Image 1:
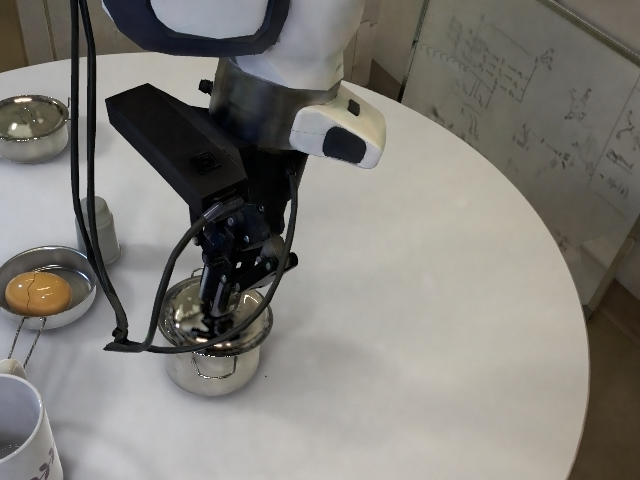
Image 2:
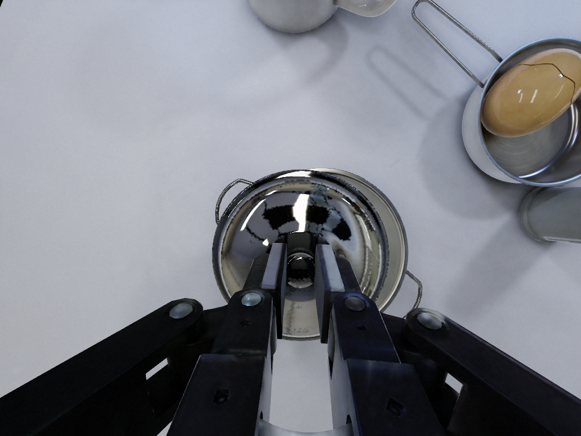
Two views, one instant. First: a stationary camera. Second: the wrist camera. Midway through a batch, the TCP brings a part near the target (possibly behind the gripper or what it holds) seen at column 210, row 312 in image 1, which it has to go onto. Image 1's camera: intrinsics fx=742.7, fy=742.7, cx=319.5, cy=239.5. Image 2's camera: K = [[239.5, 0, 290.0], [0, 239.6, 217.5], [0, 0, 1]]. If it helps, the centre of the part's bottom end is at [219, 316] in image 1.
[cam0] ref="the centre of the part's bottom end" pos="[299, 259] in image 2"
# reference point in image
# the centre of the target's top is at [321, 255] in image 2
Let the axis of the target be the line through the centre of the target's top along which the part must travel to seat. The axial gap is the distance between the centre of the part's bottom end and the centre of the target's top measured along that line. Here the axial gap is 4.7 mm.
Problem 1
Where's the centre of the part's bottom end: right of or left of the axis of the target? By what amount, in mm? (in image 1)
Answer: Right, 7.5 mm
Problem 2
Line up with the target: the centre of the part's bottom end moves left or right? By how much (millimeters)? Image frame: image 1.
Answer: Left, 7.5 mm
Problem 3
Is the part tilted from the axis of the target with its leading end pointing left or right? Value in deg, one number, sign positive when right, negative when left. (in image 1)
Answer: -3
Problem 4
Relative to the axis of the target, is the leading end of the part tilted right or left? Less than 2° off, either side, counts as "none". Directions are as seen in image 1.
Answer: Left
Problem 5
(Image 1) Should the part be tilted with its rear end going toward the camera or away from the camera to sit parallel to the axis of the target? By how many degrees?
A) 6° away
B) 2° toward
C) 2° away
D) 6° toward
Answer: B
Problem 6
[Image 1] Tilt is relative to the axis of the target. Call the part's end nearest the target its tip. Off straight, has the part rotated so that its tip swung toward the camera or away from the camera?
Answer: Toward the camera
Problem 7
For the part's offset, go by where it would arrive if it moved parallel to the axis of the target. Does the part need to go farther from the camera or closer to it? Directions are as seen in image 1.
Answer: Farther from the camera, by 9.3 mm.
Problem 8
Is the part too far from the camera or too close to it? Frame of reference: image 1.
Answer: Too close to the camera, by 9.3 mm.
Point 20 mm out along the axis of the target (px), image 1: [210, 296]
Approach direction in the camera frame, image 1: [-0.08, 0.74, 0.67]
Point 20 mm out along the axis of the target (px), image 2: [325, 265]
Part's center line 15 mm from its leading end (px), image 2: [300, 269]
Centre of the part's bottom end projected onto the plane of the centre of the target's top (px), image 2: [299, 257]
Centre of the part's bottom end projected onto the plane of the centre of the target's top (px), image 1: [219, 319]
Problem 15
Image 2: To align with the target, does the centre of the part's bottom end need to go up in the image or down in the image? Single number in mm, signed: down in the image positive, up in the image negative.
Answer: -1.3
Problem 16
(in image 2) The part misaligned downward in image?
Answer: Yes
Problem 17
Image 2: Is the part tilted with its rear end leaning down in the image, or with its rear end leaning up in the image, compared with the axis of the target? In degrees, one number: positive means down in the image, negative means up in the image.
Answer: 3
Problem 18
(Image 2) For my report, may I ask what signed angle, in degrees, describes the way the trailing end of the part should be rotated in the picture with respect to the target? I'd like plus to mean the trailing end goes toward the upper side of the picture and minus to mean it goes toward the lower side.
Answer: +3°
